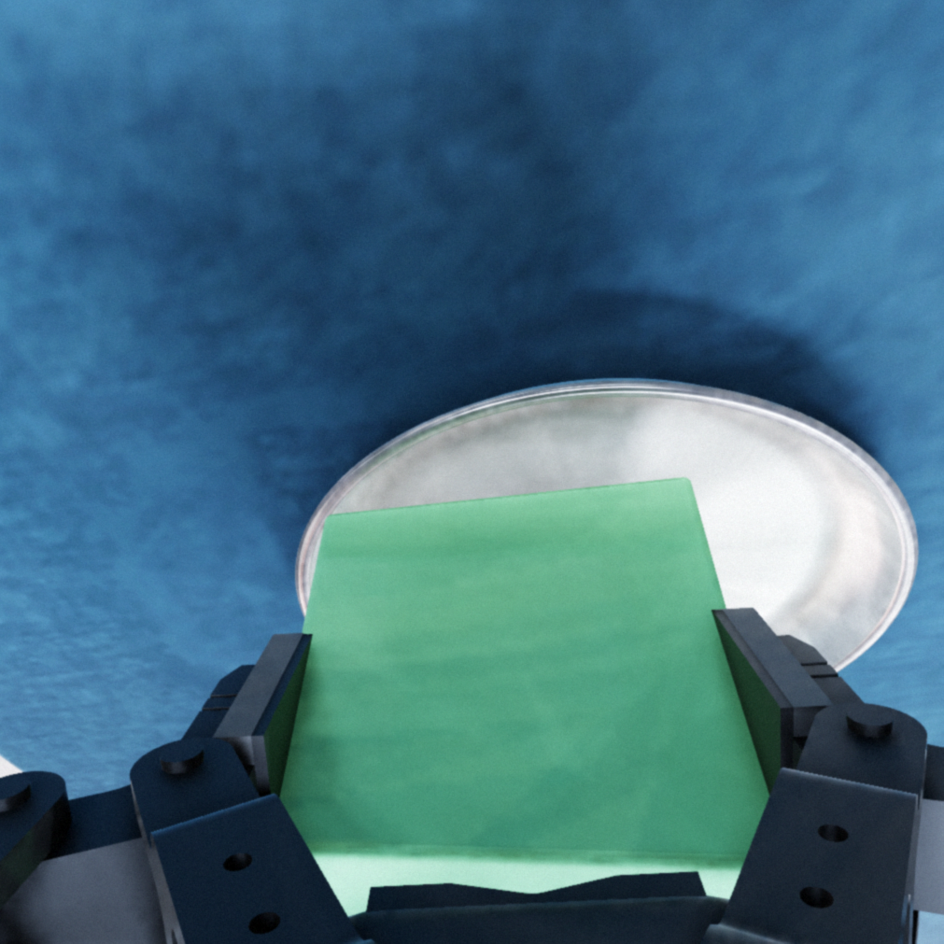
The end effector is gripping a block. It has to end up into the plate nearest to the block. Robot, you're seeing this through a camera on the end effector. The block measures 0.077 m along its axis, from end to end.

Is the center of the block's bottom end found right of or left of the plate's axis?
left
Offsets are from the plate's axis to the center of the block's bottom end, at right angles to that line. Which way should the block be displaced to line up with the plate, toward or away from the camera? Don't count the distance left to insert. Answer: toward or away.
away
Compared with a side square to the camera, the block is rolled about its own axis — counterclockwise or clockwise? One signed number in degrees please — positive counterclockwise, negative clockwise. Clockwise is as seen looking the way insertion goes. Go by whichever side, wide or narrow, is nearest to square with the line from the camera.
-1
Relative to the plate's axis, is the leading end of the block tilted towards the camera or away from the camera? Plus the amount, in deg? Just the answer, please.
away, 14 degrees
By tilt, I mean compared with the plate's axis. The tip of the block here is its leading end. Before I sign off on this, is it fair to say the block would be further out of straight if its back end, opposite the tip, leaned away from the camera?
No
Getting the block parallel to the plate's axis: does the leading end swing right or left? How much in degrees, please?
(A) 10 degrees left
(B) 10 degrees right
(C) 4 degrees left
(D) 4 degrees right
D
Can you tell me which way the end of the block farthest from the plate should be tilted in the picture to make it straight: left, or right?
Left
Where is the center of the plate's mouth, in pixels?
(595, 604)
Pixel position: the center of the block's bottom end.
(514, 609)
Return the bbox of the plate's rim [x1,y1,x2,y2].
[309, 399, 895, 732]
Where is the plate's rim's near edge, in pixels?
(593, 398)
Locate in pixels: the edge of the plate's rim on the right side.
(890, 590)
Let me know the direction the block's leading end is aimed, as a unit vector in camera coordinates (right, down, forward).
[-0.04, -0.55, 0.84]
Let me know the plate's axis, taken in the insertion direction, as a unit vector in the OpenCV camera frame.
[0.01, -0.74, 0.67]
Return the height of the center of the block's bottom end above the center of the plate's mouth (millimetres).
12 mm
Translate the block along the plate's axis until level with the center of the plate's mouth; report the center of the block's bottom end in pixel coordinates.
(513, 561)
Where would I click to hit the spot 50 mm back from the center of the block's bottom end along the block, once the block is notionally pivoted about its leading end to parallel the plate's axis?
(521, 854)
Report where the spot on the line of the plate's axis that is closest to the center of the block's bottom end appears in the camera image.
(599, 651)
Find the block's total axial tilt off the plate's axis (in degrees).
15 degrees
